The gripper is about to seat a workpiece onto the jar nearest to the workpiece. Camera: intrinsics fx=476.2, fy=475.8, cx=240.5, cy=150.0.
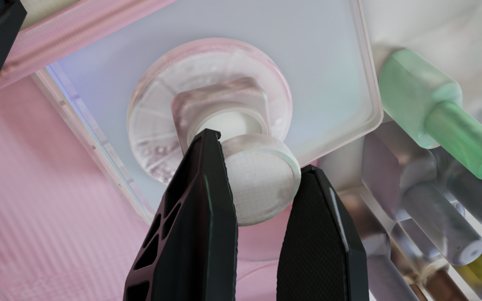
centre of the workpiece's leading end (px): (245, 176)
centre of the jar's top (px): (229, 141)
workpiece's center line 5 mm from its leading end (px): (250, 186)
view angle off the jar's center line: 38°
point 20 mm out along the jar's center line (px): (248, 179)
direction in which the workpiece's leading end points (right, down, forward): [-0.28, -0.55, 0.79]
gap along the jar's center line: 15.8 mm
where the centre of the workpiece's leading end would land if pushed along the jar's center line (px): (231, 146)
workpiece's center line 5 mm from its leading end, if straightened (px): (250, 186)
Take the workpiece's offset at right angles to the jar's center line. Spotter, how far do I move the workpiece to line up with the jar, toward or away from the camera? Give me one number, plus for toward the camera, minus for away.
+2.1 mm
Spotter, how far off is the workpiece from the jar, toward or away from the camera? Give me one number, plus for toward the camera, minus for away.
-2.1 mm
